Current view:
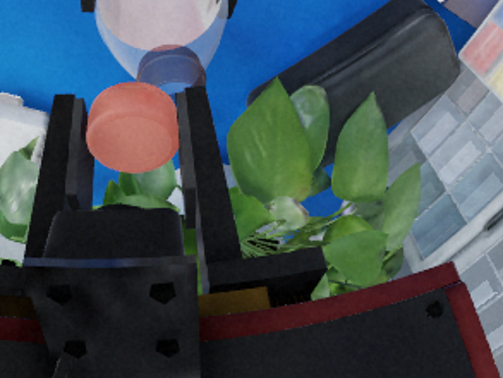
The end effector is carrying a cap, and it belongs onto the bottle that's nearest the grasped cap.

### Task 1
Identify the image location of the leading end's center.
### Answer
[133, 115]
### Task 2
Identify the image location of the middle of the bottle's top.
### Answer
[174, 105]
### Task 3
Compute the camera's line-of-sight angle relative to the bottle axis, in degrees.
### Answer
42
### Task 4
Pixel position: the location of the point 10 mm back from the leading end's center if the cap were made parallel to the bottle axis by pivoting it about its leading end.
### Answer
[133, 135]
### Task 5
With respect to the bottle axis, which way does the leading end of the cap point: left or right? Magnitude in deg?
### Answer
0°
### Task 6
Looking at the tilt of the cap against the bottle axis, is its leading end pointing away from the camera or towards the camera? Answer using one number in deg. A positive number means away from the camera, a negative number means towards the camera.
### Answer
2
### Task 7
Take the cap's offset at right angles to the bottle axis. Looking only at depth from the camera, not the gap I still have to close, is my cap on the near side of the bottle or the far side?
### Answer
It's on the near side.
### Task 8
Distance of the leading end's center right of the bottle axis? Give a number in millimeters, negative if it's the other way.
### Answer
-14.8
